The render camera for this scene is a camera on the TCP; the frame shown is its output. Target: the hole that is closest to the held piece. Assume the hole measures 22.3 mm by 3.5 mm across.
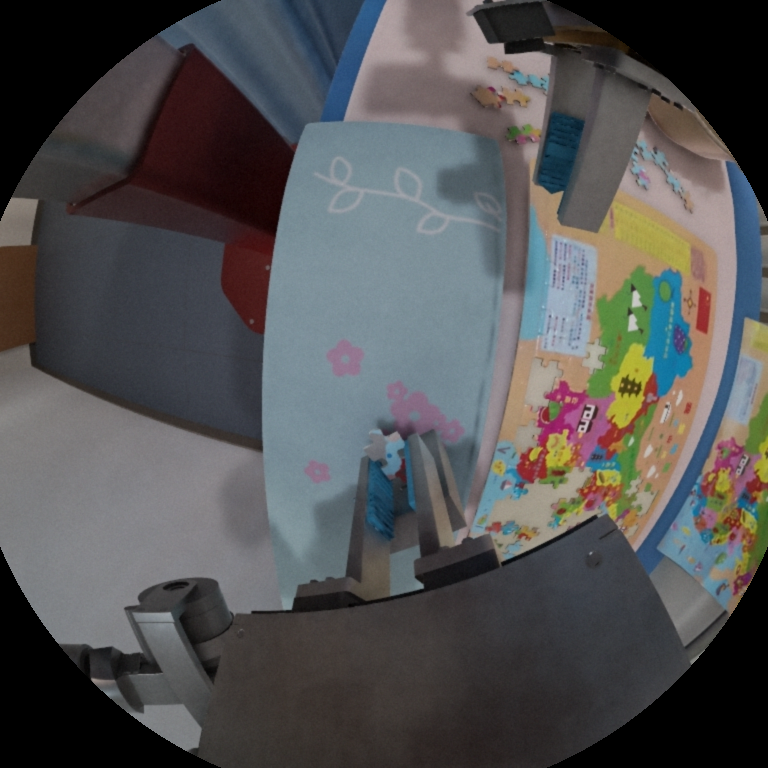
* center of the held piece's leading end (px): [409, 481]
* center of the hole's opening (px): [417, 481]
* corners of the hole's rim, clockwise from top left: [400, 486], [434, 472], [434, 475], [400, 490]
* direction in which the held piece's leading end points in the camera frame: [0.51, 0.79, 0.34]
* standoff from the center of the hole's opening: 1.3 mm
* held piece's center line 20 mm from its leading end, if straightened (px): [393, 455]
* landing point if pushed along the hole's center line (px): [410, 482]
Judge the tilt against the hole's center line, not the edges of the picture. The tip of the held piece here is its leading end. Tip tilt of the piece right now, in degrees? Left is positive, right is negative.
-3°
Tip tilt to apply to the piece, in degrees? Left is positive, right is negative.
+3°
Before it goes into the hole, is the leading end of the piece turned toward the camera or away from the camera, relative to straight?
away
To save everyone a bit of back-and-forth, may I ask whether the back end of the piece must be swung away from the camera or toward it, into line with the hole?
Away
